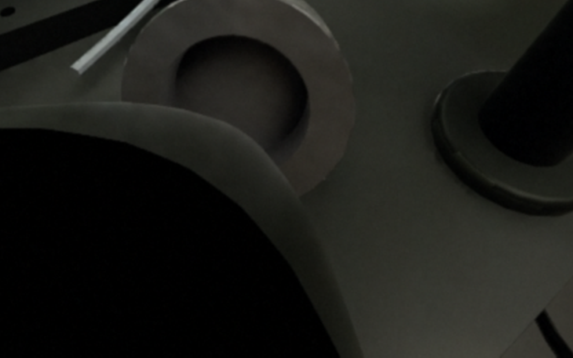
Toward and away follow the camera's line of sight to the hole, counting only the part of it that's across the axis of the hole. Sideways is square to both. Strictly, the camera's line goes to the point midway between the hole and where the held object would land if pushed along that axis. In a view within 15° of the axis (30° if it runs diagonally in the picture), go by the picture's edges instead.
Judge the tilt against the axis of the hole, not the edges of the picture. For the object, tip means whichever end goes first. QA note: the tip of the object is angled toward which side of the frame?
Right

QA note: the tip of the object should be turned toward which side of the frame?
Left

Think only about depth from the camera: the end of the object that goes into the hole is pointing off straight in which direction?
Away from the camera

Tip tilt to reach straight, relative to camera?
8° toward the camera.
